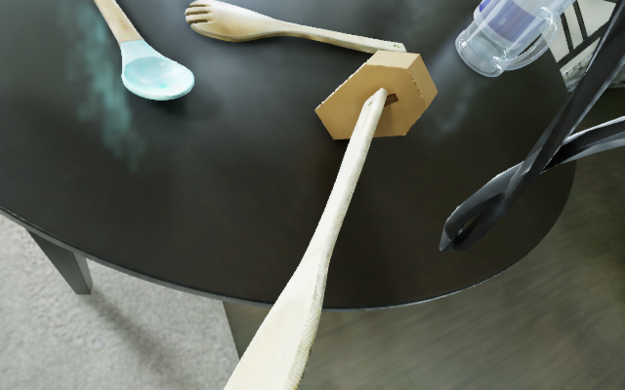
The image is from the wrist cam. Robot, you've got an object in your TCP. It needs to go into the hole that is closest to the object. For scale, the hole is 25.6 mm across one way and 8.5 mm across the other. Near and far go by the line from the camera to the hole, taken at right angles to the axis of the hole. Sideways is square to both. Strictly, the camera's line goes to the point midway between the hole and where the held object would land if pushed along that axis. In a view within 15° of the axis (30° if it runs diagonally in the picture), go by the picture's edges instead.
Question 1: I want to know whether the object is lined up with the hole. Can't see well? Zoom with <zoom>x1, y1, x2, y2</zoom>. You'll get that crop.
<zoom>310, 60, 420, 170</zoom>
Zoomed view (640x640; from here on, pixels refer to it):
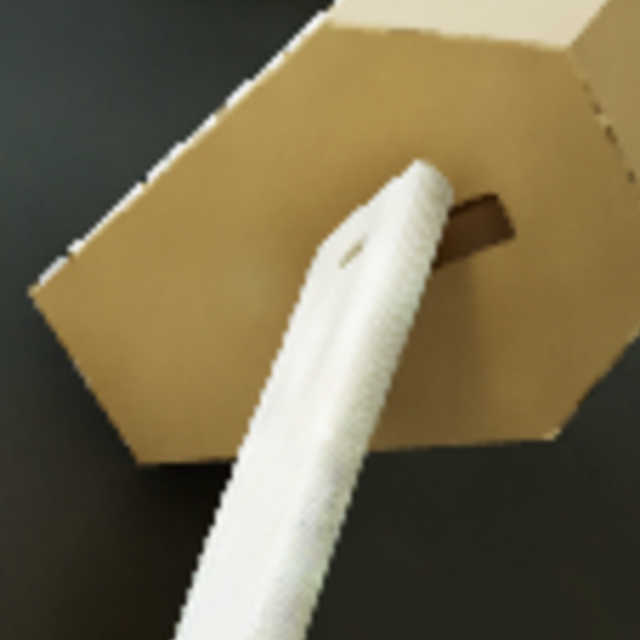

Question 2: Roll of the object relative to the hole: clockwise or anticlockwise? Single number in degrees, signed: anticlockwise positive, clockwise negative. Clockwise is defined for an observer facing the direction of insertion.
13

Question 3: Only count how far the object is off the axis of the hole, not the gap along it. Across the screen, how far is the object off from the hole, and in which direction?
9.2 mm to the left

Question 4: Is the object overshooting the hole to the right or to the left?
left

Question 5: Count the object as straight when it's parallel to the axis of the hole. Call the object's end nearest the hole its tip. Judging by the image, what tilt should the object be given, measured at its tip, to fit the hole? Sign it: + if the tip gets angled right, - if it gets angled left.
10°

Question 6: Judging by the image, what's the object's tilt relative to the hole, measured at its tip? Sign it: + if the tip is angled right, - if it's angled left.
-10°

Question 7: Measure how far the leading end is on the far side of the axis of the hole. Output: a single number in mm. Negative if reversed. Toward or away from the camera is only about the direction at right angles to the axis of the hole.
-0.1

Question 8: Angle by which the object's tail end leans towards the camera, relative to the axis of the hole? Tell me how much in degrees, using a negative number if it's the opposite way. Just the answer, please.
8

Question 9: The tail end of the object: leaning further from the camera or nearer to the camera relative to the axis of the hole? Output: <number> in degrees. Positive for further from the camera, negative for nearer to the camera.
-8
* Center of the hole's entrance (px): (441,239)
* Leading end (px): (388,212)
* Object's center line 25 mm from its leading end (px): (355,294)
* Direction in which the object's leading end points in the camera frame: [0.32, -0.67, 0.67]
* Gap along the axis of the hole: 3.7 mm
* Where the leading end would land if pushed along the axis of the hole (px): (397,201)
